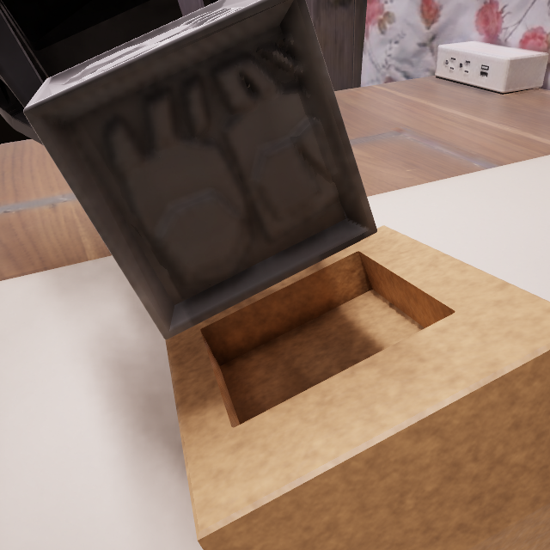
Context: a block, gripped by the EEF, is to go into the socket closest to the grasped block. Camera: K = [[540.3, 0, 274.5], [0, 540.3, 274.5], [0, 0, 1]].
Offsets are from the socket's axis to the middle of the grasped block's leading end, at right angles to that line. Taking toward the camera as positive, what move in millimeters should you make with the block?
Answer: 4.7 mm
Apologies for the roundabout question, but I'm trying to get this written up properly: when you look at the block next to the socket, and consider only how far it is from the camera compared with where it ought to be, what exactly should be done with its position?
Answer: Move it closer to the camera
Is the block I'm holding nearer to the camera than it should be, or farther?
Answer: It's farther than it should be.
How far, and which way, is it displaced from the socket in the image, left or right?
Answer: 7.0 mm left
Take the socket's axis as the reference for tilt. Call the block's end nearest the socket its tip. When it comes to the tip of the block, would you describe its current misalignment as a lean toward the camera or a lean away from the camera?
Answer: Away
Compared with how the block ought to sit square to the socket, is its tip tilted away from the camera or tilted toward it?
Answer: Away from the camera
